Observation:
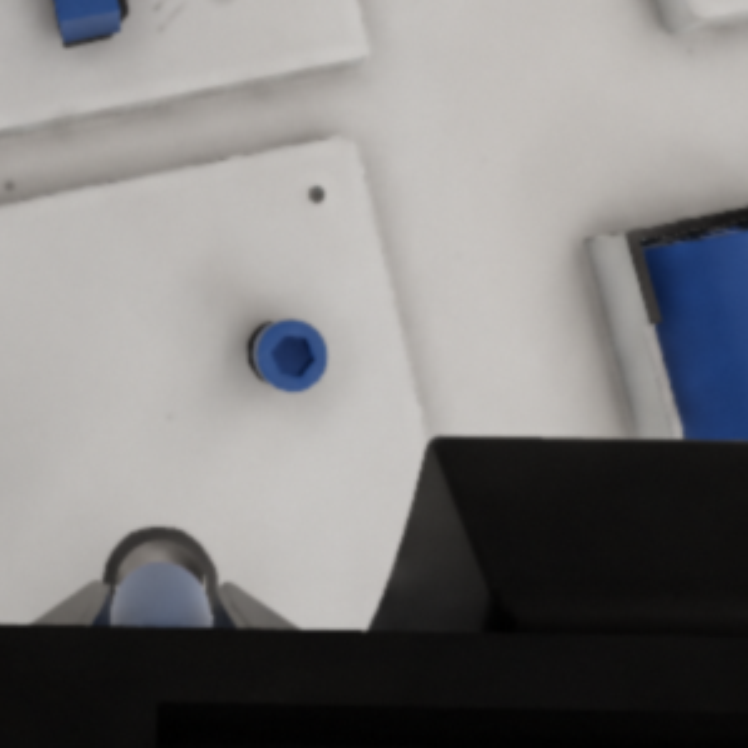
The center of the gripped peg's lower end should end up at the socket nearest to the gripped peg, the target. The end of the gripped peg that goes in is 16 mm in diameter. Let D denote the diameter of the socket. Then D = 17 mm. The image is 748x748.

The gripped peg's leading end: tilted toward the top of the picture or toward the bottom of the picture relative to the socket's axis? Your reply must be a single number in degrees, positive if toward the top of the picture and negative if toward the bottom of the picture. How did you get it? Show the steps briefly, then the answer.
Leading end at (160, 613)
10 mm back along its center line: (160, 628)
If it were straight, that would be at (161, 630)
The difference has a component of 1.4 px toward the top of the picture
At about 6.93 px/mm, that's 1.4 / 6.93 = 0.2 mm
Its rear end leans asin(0.2 / 10) = 1° that way, so its leading end points toward the bottom of the picture
=> -1
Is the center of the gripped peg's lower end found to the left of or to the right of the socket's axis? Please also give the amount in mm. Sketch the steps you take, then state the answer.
Leading end at (160, 613), socket at (160, 587)
Gap along the axis ≈ 30.5 mm
Pushed straight in, it lands at (157, 570)
Its miss has a component of 2.9 px to the left
Scale that way ≈ 5.3 px/mm
Offset = 2.9 / 5.3 = 0.5 mm
=> Left, 0.5 mm
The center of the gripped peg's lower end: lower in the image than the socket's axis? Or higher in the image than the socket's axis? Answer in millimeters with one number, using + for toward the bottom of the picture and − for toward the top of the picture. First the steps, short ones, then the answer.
Leading end at (160, 613), socket at (160, 587)
Gap along the axis ≈ 30.5 mm
Pushed straight in, it lands at (157, 570)
Its miss has a component of 17.0 px toward the top of the picture
Scale that way ≈ 5.58 px/mm
Offset = 17.0 / 5.58 = 3.0 mm
=> -3.0
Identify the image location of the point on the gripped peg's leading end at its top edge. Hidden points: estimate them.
(160, 560)
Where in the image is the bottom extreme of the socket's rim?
(160, 636)
